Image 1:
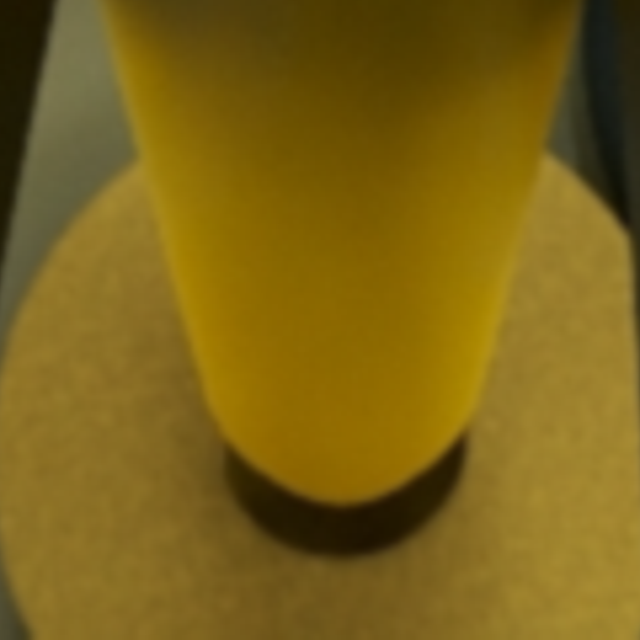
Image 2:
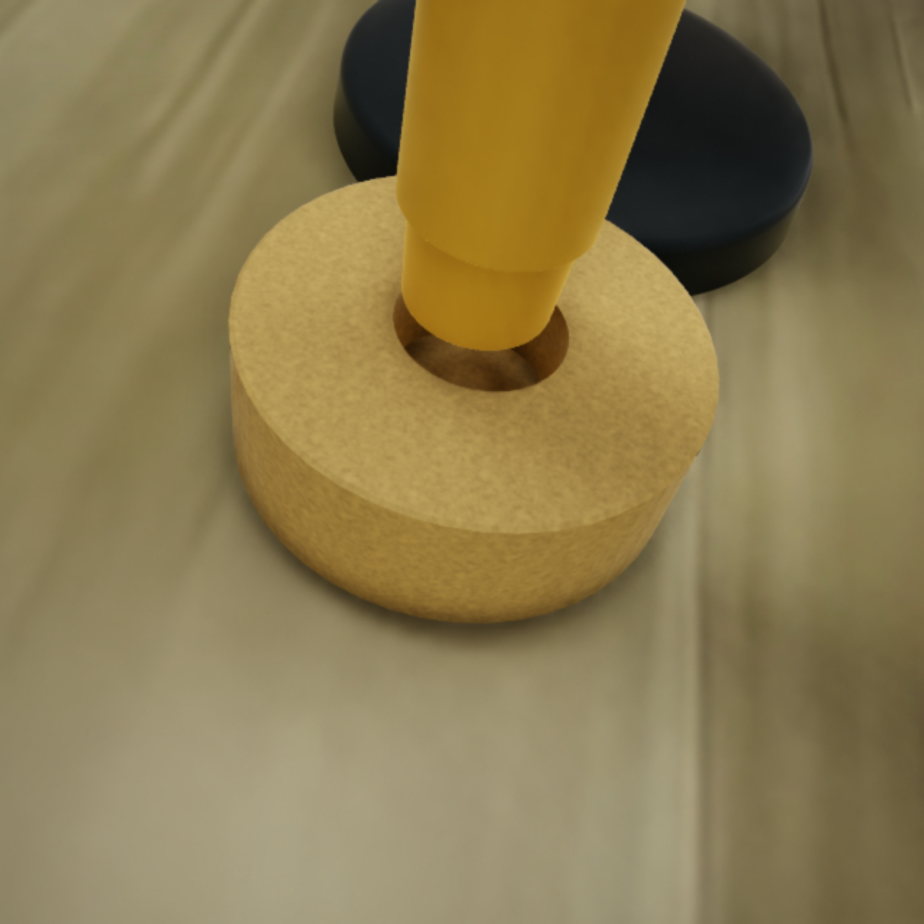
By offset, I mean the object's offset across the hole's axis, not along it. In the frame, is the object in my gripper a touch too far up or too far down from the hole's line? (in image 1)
up
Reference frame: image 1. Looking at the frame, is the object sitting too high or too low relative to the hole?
Too high
